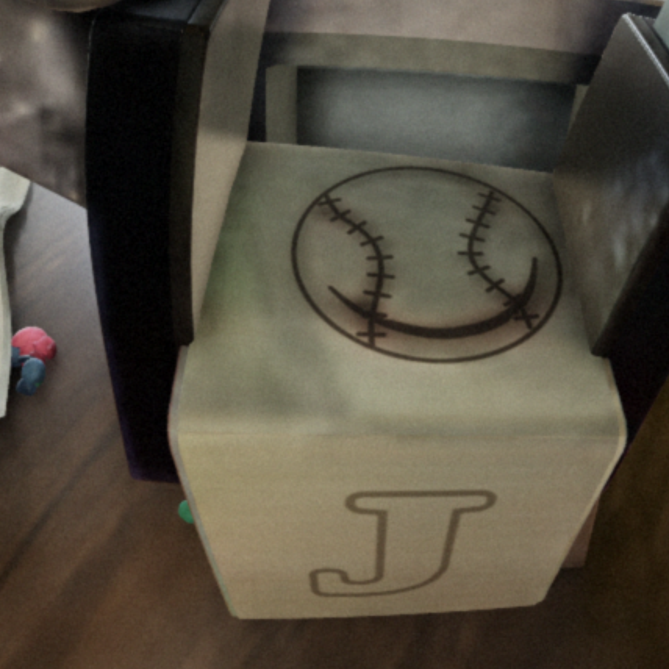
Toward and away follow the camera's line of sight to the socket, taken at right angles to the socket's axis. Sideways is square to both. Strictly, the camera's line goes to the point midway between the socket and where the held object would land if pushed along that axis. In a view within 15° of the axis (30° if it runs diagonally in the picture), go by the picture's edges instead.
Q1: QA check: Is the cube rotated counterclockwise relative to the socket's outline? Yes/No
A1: No

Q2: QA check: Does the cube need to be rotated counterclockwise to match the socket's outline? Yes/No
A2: Yes

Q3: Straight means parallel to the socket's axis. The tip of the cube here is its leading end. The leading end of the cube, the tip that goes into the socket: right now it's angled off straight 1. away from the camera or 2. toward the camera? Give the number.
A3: 2

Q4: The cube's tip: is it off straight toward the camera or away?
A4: Toward, by 8°.

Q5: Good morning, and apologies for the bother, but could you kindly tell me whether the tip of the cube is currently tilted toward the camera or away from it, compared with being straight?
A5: Toward

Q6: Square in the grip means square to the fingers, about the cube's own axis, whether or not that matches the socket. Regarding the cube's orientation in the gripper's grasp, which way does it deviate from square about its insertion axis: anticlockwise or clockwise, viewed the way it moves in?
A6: Anticlockwise

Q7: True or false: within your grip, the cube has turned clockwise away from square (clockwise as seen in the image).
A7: False

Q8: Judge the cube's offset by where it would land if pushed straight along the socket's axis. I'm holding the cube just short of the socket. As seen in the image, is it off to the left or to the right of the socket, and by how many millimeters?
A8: To the left, 3.5 mm

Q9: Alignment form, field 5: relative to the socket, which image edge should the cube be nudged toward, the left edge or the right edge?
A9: Right edge

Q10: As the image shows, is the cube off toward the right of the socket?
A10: No

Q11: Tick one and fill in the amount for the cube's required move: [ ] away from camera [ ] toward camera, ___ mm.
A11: Toward camera, 3.2 mm

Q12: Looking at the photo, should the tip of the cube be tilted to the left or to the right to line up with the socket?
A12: To the right.

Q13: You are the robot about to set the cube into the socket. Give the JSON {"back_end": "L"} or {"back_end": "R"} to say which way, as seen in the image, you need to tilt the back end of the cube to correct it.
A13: {"back_end": "L"}

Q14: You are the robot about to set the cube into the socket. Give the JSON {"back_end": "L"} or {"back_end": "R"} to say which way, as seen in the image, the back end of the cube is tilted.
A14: {"back_end": "R"}
